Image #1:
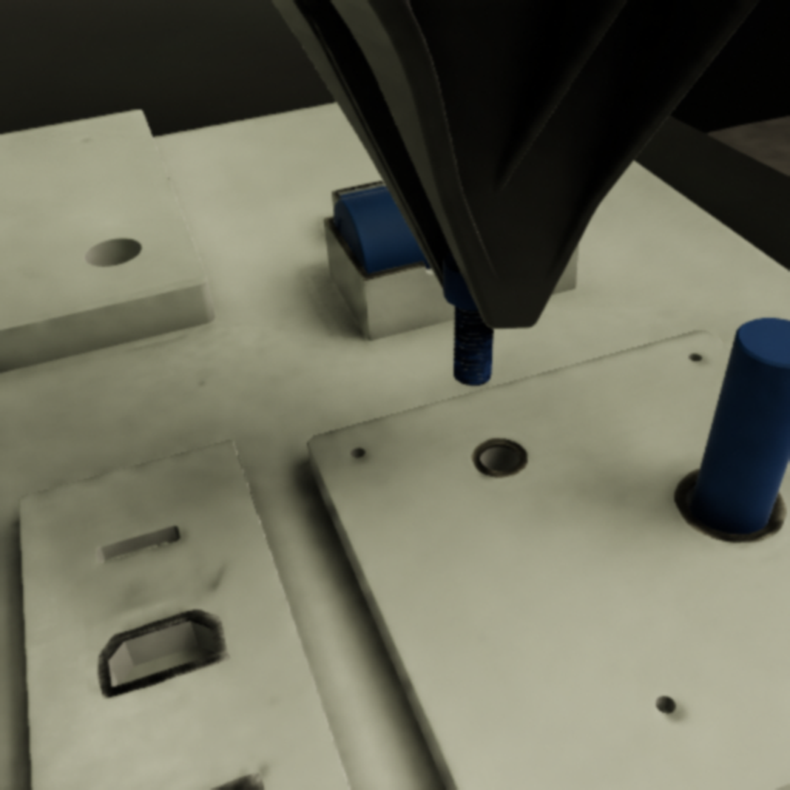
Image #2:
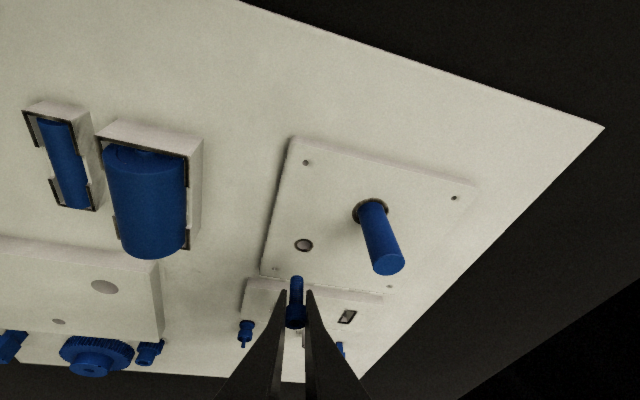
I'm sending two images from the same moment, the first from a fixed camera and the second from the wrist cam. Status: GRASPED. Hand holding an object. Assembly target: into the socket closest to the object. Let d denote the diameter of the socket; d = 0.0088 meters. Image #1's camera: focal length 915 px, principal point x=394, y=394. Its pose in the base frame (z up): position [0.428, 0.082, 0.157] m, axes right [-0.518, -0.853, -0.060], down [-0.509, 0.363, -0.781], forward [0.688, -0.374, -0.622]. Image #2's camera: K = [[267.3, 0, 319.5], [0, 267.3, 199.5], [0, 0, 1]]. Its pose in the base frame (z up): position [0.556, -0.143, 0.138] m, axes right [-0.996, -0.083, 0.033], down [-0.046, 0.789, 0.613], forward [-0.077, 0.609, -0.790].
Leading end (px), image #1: x=472, y=375
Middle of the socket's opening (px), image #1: x=499, y=457
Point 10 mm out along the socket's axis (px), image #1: x=500, y=423
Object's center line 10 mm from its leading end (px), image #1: x=473, y=336
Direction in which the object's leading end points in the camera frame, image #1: [0.03, 0.79, 0.61]
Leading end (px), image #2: x=297, y=279
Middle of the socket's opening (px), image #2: x=303, y=245
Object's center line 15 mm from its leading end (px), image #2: x=296, y=301
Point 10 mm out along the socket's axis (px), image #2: x=303, y=257
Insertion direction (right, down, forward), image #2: [-0.03, -0.61, 0.79]
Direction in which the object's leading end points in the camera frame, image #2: [-0.04, -0.58, 0.81]
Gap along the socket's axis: 23.2 mm
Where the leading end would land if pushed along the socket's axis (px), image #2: x=298, y=250
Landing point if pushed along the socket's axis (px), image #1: x=473, y=457

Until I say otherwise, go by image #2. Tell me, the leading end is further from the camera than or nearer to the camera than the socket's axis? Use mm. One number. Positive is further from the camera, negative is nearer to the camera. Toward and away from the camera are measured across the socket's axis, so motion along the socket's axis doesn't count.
4.7

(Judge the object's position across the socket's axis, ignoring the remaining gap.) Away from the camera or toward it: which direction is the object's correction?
Toward the camera.

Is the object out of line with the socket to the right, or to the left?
left

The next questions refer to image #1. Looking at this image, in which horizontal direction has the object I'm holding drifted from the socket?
To the left.

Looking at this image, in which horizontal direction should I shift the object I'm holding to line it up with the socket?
To the right.
